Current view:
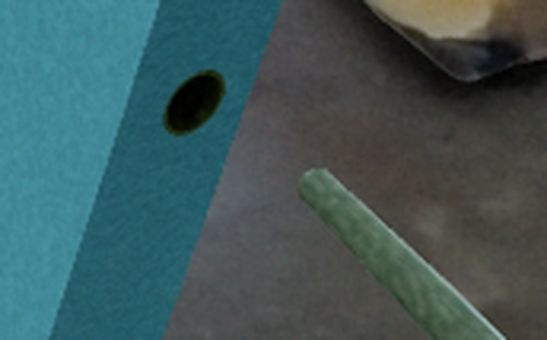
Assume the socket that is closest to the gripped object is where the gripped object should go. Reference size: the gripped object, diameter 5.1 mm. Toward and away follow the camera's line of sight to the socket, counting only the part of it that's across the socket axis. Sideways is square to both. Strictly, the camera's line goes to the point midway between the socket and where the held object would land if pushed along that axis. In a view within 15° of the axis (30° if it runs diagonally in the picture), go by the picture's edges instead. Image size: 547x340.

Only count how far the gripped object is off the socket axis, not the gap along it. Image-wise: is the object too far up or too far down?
Too far up

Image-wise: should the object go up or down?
Down

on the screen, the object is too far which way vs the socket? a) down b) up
b

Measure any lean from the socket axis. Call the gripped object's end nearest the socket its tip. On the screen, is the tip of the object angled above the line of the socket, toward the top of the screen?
Yes

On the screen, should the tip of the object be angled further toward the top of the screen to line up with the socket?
No

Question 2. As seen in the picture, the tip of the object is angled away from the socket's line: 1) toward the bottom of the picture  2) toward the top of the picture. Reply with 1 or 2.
2
